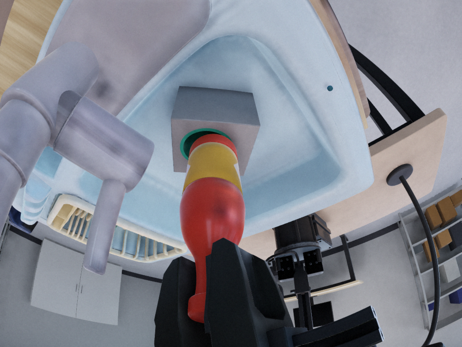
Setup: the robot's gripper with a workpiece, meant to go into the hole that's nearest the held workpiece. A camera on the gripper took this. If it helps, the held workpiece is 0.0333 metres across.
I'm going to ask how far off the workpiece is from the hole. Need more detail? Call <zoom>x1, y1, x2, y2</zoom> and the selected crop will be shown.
<zoom>120, 90, 330, 300</zoom>
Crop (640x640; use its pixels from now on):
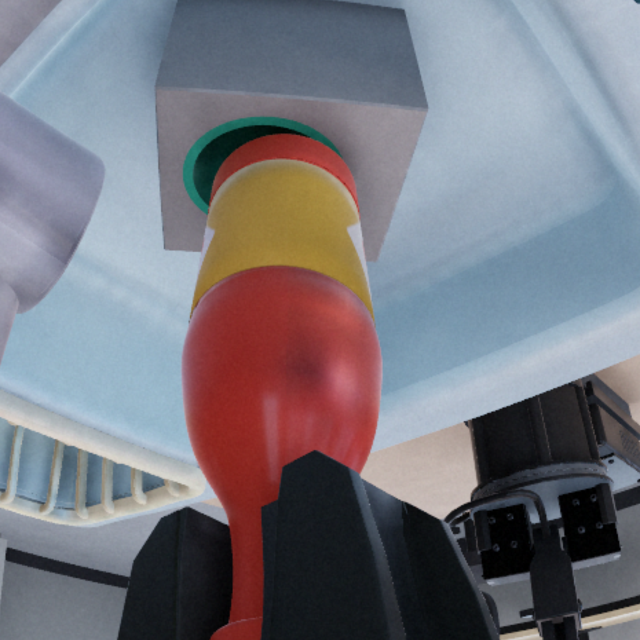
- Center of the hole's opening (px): (264, 179)
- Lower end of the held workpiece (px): (284, 195)
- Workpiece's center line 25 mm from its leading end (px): (282, 260)
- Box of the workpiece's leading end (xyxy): [213, 131, 355, 252]
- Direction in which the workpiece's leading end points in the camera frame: [-0.06, -0.60, 0.80]
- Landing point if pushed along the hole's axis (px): (284, 178)
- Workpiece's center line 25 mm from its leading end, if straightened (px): (284, 283)
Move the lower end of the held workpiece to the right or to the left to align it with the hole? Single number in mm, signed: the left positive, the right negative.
4.7
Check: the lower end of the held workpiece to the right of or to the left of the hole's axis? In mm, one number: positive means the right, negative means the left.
4.7
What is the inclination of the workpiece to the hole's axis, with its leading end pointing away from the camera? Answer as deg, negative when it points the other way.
15
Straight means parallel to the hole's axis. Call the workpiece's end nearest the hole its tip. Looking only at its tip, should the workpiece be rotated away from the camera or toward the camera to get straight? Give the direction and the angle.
Toward the camera, 15°
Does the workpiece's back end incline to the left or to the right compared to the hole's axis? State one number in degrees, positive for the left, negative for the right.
1
